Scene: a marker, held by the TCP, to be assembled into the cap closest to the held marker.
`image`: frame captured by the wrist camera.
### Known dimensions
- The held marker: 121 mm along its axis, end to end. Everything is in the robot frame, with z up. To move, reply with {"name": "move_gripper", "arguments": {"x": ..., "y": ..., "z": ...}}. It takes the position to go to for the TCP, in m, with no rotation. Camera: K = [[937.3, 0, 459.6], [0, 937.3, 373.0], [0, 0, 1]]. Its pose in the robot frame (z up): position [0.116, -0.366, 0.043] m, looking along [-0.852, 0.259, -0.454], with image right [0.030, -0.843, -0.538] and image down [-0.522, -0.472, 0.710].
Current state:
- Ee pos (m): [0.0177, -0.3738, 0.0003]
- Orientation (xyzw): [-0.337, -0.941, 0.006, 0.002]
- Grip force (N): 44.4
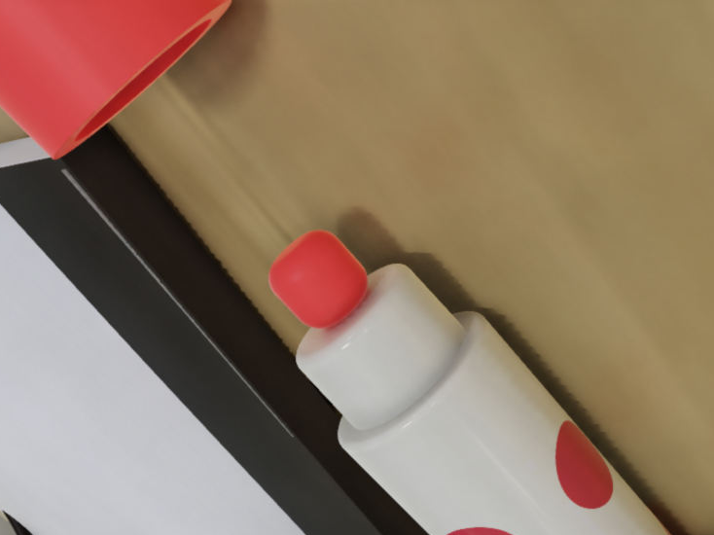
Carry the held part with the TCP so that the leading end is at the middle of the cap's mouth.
{"name": "move_gripper", "arguments": {"x": 0.0306, "y": -0.3631, "z": 0.0013}}
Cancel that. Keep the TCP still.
{"name": "move_gripper", "arguments": {"x": 0.0177, "y": -0.3738, "z": 0.0003}}
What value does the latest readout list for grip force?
44.4 N
